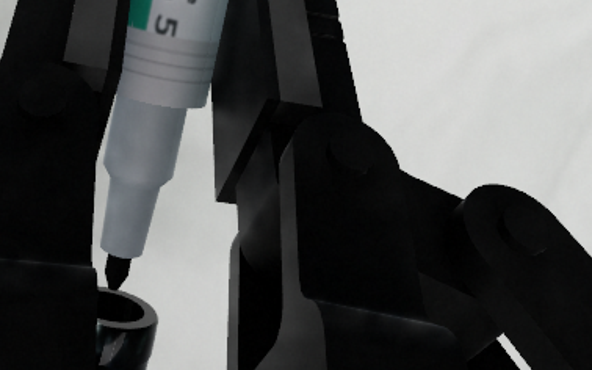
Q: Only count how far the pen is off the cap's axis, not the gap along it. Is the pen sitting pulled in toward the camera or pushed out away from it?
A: Pulled in toward the camera, 2 mm.
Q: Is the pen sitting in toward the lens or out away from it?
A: in
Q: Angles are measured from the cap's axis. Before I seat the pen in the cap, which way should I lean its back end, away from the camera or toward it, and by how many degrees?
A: Away from the camera, by 6 degrees.
